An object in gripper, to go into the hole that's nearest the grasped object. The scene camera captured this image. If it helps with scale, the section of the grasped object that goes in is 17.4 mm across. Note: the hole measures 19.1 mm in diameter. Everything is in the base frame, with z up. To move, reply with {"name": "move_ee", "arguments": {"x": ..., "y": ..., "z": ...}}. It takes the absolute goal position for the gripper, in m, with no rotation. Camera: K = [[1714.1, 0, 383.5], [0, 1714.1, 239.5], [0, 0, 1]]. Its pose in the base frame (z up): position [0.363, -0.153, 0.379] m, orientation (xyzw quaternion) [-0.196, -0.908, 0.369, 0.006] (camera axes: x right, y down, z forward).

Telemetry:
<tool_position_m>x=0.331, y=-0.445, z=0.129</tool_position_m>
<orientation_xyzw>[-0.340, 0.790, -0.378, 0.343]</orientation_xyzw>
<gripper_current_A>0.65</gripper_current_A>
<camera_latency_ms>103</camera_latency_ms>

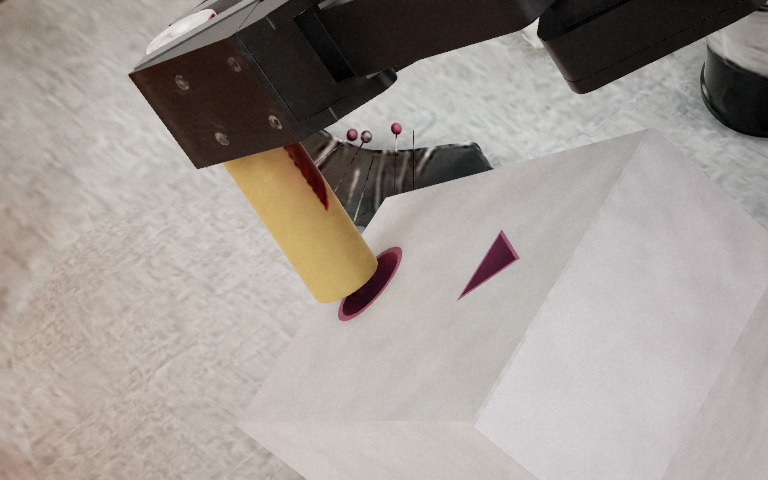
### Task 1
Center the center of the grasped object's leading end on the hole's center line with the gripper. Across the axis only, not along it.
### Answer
{"name": "move_ee", "arguments": {"x": 0.329, "y": -0.447, "z": 0.130}}
